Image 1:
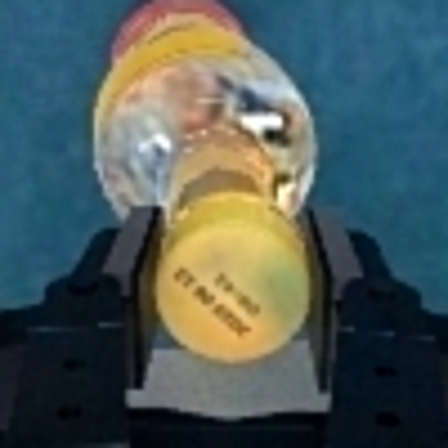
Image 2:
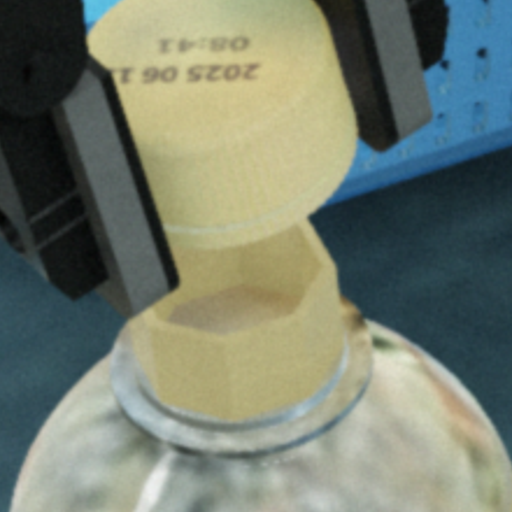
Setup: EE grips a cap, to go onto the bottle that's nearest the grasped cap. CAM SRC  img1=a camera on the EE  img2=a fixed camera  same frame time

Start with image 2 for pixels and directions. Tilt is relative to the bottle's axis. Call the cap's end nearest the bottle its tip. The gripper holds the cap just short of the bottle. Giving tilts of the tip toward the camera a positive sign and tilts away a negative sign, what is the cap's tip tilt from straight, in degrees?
-3°
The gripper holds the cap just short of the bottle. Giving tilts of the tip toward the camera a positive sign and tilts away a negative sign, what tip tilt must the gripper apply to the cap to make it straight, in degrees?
+3°
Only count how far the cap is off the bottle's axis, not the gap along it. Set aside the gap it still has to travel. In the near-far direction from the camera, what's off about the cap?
It's too near the camera.
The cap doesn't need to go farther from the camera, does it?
Yes, it does.
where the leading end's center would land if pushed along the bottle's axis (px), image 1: [223, 222]
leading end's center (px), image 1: [232, 258]
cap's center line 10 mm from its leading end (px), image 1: [232, 280]
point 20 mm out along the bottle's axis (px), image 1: [230, 246]
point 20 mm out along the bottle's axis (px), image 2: [210, 145]
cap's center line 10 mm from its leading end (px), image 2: [210, 93]
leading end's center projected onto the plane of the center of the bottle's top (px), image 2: [245, 280]
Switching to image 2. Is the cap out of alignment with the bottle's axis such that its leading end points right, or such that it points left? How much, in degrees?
6° right
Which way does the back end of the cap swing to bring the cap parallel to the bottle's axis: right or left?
right
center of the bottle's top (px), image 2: [228, 270]
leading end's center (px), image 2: [227, 153]
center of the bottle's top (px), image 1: [221, 211]
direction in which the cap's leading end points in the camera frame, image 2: [0.25, 0.67, 0.70]
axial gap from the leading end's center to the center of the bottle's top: 20 mm
